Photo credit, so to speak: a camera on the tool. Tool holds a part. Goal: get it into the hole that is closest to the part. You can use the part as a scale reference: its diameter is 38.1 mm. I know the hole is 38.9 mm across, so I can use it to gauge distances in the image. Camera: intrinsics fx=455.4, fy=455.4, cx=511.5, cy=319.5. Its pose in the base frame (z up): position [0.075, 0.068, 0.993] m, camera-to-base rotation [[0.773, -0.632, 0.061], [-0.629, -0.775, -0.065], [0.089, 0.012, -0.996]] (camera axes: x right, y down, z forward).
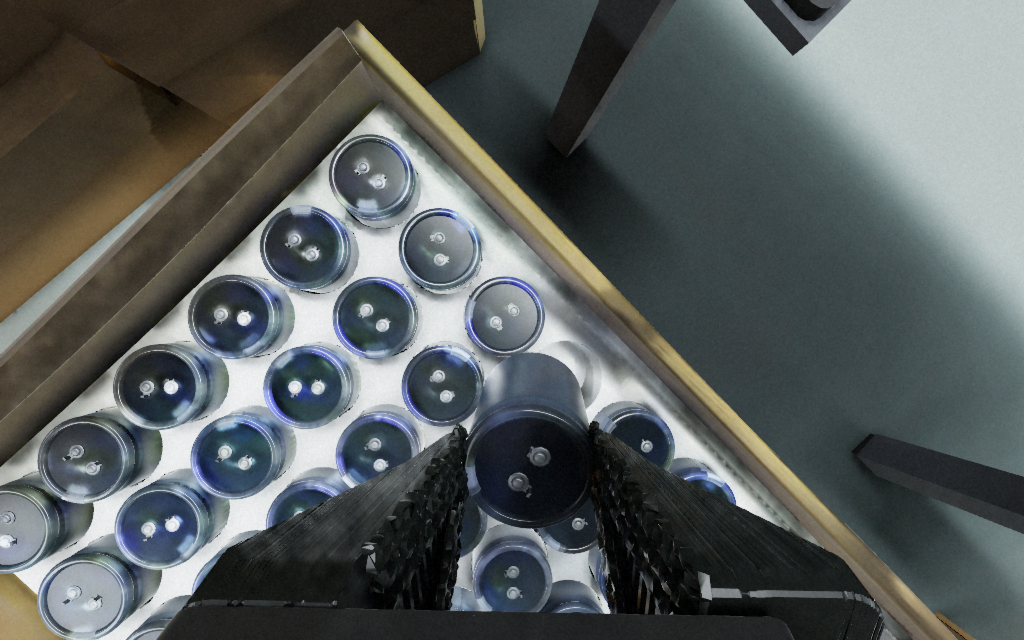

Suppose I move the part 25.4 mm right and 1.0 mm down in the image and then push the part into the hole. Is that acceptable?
Not yet. Swing the part's rear end 8 degrees right and 13 degrees up in the image, pivoting on its leading end. Then make that move, and push it straight in.

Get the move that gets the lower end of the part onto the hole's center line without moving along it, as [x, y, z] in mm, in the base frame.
[19.1, -16.8, 0.0]

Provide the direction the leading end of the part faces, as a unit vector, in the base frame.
[0.25, 0.08, -0.96]
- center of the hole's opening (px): [564, 378]
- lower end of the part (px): [531, 398]
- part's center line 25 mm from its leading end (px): [530, 429]
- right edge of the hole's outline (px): [602, 378]
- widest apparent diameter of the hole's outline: 76 px
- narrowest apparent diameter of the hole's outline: 74 px
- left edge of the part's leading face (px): [481, 396]
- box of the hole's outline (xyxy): [527, 340, 602, 416]
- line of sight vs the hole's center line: 14 degrees
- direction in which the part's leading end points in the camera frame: [0.06, -0.24, 0.97]

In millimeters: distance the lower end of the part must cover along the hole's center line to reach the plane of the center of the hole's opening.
Hard to tell when looking along the axis: about 47 to 72 mm. A look from the side would settle it.
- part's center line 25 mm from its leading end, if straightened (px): [541, 412]
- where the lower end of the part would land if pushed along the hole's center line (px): [516, 377]
